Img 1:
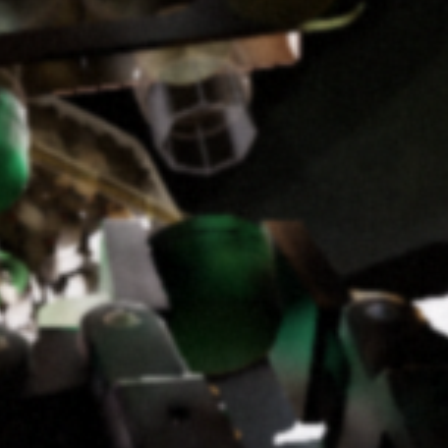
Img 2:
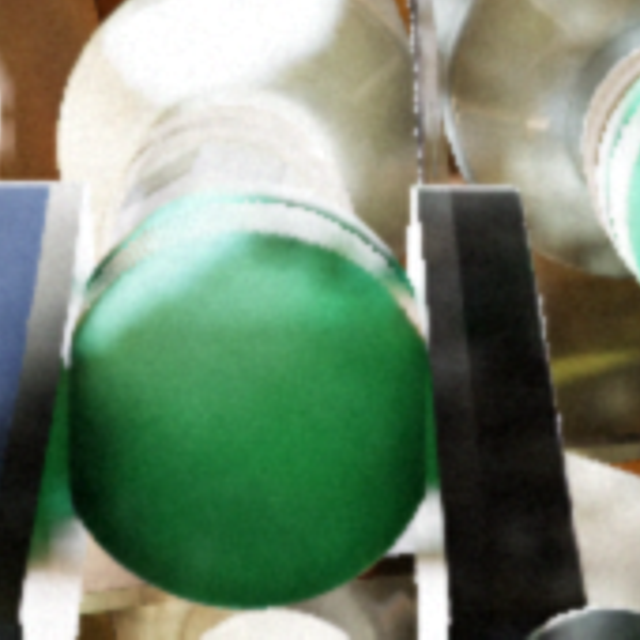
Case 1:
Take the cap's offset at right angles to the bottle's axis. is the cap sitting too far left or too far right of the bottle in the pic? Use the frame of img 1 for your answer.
too far left
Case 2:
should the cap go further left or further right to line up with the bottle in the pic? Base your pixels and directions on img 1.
further right
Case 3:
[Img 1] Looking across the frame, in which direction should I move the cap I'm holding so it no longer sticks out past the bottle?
To the right.
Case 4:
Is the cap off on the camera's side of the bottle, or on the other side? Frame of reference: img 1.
the other side
